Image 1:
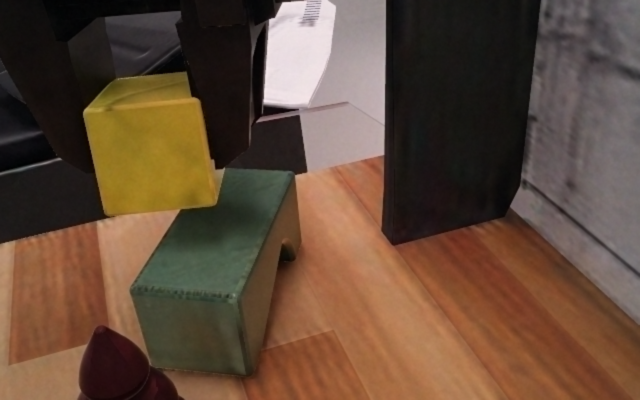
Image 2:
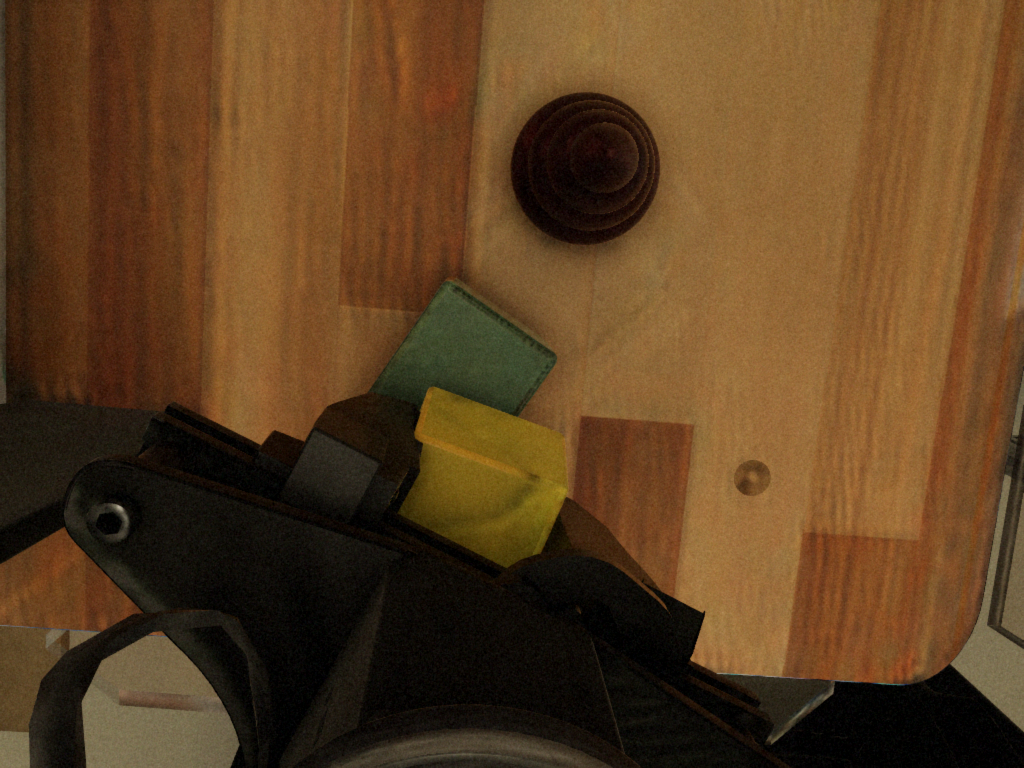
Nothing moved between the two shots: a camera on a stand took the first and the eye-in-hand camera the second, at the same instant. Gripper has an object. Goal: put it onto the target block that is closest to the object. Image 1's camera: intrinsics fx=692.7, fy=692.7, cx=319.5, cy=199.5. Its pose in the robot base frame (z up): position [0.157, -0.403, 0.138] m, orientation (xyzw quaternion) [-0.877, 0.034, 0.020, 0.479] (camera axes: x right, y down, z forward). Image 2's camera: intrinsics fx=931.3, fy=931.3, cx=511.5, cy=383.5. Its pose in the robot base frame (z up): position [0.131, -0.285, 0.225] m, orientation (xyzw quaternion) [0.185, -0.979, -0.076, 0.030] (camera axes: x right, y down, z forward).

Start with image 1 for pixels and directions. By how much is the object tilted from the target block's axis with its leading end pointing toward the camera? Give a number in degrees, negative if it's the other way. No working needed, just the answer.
+8
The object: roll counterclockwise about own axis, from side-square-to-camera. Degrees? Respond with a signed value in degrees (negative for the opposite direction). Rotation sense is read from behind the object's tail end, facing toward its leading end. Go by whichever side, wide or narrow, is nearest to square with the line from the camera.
-13
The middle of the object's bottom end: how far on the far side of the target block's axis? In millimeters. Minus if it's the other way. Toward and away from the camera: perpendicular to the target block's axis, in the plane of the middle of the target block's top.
+3.1
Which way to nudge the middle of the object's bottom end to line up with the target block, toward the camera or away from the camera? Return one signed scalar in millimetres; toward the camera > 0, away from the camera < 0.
+3.1
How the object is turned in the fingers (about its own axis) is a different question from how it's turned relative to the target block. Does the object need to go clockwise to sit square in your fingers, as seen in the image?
Yes
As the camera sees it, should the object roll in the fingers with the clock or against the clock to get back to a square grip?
with the clock
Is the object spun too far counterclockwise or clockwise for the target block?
Counterclockwise
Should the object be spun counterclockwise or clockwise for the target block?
Clockwise
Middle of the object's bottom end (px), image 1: [170, 189]
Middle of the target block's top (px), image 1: [220, 222]
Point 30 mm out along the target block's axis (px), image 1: [203, 126]
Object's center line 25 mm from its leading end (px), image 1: [152, 101]
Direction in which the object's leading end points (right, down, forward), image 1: [0.09, 0.90, 0.42]
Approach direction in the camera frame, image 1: [0.07, 0.84, 0.54]
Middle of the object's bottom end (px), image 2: [472, 472]
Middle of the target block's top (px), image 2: [421, 436]
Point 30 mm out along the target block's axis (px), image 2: [410, 471]
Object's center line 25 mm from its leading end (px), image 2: [467, 526]
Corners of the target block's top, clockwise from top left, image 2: [446, 278], [561, 358], [398, 586], [284, 512]
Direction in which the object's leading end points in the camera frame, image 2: [0.00, -0.29, 0.96]
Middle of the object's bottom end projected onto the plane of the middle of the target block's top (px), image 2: [473, 458]
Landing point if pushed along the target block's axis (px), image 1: [177, 224]
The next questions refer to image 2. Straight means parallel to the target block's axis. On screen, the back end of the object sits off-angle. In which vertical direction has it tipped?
Down
